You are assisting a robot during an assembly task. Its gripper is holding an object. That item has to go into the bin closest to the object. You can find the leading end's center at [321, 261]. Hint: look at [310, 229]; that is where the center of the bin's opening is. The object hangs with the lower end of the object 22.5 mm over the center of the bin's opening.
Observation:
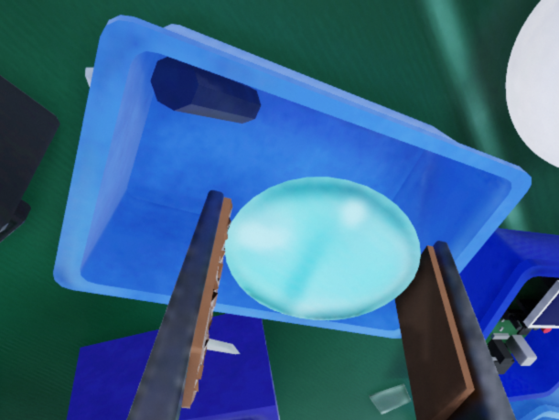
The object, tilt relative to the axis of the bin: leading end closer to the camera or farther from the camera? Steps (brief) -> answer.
If it were straight, the object would be seen about 43° from end-on
It's seen about 47° from end-on
Its back end leans 47 - 43 = 4° farther from the camera, so its leading end points closer to the camera
Final answer: Closer
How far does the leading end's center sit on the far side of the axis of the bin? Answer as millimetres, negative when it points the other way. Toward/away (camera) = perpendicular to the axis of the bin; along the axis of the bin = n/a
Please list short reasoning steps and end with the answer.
Leading end at [321, 261], bin at [310, 229]
Gap along the axis ≈ 22.5 mm
Pushed straight in, it lands at [306, 218]
Its miss has a component of 11.9 px closer to the camera
Scale that way ≈ 2.3 px/mm
Offset = 11.9 / 2.3 = 5.2 mm
Final answer: -5.2
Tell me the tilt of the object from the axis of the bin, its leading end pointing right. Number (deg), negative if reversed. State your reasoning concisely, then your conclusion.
Leading end at [321, 261]
10 mm back along its center line: [322, 286]
If it were straight, that would be at [329, 283]
The difference has a component of 7.1 px left
At about 3.5 px/mm, that's 7.1 / 3.5 = 2.0 mm
Its back end leans asin(2.0 / 10) = 12° that way, so its leading end points right
Final answer: +12
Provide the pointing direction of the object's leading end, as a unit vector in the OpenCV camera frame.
[-0.04, -0.74, 0.67]
